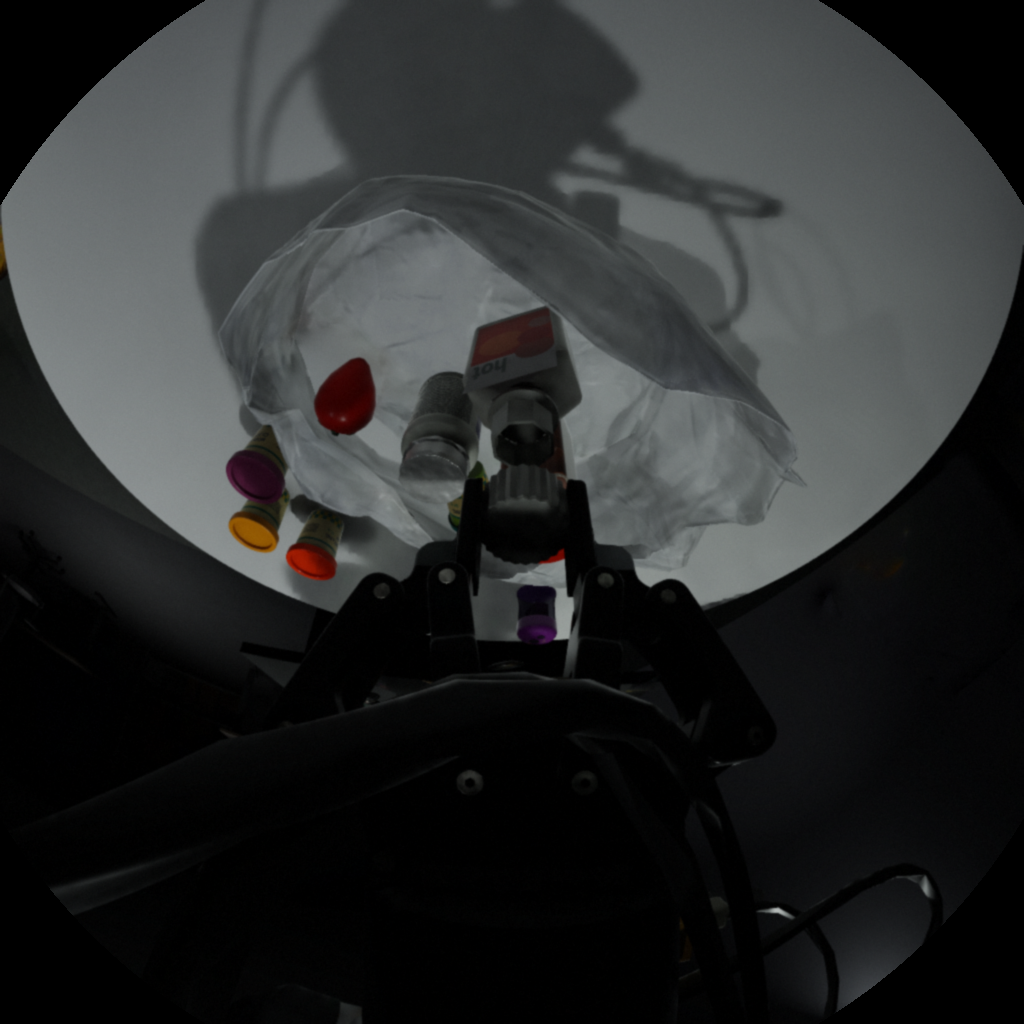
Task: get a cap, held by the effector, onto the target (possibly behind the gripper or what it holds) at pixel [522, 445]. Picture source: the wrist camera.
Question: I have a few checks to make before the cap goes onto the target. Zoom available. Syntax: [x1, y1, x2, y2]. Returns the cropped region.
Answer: [440, 400, 640, 600]
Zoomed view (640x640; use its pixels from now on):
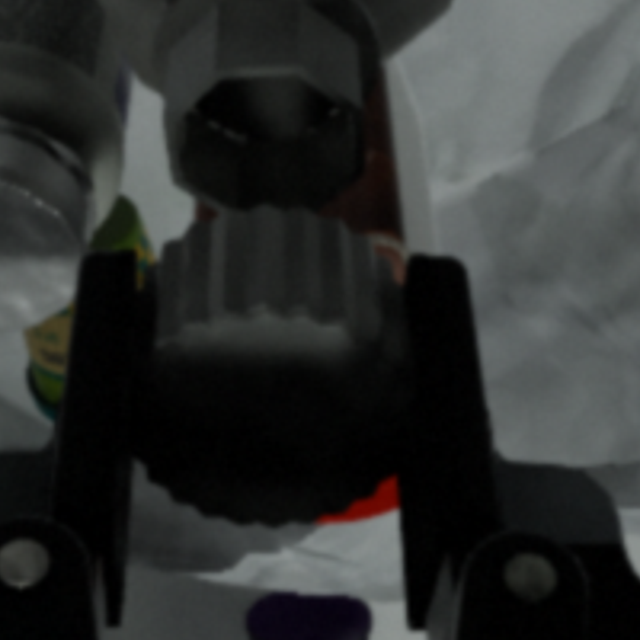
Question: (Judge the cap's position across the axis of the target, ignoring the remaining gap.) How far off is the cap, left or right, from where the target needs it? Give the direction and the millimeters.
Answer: 0.7 mm right
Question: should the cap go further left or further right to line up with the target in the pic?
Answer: further left
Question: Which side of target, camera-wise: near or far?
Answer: Far.
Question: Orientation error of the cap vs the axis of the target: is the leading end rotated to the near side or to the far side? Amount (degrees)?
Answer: Far side, 10°
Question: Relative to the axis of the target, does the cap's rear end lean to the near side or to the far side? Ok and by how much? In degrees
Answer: Near side, 10°
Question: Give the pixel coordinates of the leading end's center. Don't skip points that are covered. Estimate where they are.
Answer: (269, 322)
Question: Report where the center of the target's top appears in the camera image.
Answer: (265, 146)
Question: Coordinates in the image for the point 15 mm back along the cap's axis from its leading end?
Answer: (270, 403)
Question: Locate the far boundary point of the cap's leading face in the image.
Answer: (269, 427)
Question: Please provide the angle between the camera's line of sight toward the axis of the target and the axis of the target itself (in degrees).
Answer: 39°
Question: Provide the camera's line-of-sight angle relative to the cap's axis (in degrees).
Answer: 37°
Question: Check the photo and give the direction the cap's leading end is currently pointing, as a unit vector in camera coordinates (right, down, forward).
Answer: [0.02, -0.62, 0.79]
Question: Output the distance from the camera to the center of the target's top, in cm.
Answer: 17.2 cm
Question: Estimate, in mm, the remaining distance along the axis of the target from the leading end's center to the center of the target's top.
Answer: 26.2 mm
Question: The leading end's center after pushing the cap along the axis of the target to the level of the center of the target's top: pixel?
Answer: (270, 179)
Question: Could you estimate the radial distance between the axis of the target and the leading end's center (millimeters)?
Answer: 5.6 mm
